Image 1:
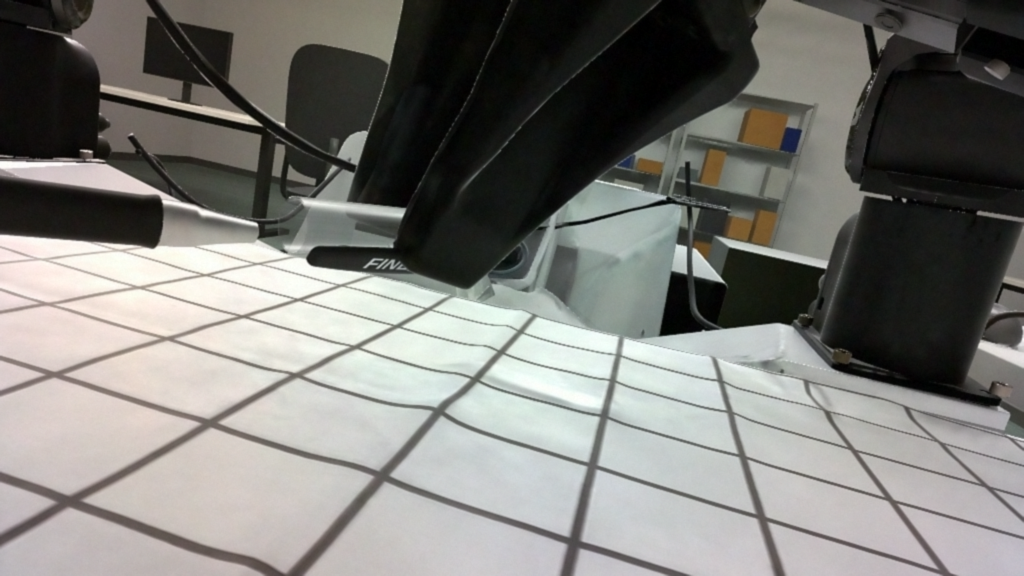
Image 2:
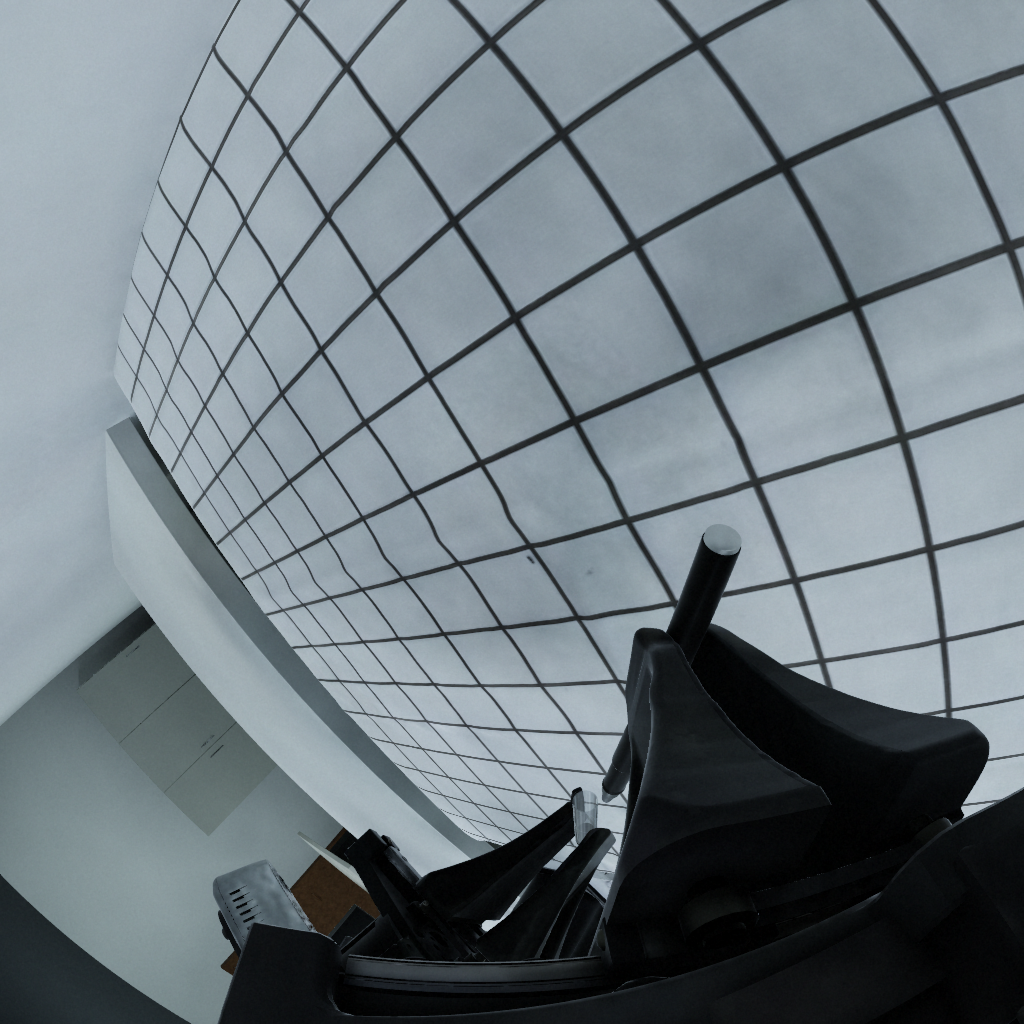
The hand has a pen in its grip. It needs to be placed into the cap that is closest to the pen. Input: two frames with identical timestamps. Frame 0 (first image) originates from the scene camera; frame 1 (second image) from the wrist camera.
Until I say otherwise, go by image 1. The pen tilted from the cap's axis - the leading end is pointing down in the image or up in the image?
down

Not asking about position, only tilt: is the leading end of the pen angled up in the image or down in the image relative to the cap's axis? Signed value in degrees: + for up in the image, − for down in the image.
-3

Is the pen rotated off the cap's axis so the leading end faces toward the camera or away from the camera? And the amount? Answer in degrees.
toward, 10 degrees

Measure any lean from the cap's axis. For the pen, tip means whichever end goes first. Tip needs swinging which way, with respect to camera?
Away from the camera.

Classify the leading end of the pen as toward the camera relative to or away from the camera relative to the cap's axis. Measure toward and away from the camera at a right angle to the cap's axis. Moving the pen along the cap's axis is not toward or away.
away
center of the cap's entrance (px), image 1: [292, 225]
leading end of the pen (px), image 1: [256, 232]
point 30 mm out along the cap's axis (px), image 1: [84, 211]
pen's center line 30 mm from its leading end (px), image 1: [41, 209]
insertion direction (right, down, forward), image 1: [0.65, -0.01, 0.76]
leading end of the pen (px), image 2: [606, 798]
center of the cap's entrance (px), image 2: [585, 801]
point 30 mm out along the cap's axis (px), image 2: [584, 764]
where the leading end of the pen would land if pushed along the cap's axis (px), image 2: [606, 801]
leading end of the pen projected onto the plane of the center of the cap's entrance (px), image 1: [268, 233]
